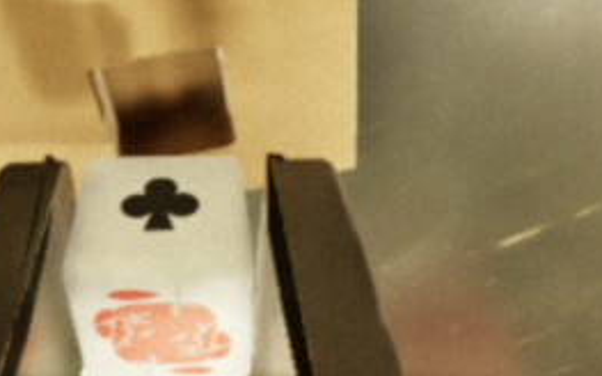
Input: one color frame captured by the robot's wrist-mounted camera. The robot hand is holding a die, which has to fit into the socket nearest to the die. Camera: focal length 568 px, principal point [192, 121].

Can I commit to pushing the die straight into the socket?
Not yet. Swing the die's back end 6 deg to the right and 5 deg away from the viewer, pivoting on its leading end. Roll it 8 deg anticlockwise, as seen from its back end. Shift the die 1.2 mm to the right. Then slide it straight in.
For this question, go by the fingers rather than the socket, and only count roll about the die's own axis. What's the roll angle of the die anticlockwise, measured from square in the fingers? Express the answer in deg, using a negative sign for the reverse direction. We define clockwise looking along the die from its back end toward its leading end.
+2
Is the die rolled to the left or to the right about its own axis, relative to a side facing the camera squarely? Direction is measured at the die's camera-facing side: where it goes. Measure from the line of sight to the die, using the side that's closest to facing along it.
left
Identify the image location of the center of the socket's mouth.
[166, 109]
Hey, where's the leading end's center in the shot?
[167, 209]
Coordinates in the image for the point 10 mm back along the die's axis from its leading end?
[163, 281]
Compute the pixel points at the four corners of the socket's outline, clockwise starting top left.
[84, 69], [220, 40], [237, 144], [119, 168]
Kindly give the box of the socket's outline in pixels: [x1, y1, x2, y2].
[84, 40, 237, 168]
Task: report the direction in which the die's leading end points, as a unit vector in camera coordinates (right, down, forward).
[0.00, -0.56, 0.83]
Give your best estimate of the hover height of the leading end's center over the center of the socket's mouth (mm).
17.7
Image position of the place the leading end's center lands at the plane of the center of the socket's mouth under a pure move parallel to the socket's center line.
[157, 112]
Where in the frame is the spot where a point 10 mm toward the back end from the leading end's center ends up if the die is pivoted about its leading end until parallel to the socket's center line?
[175, 286]
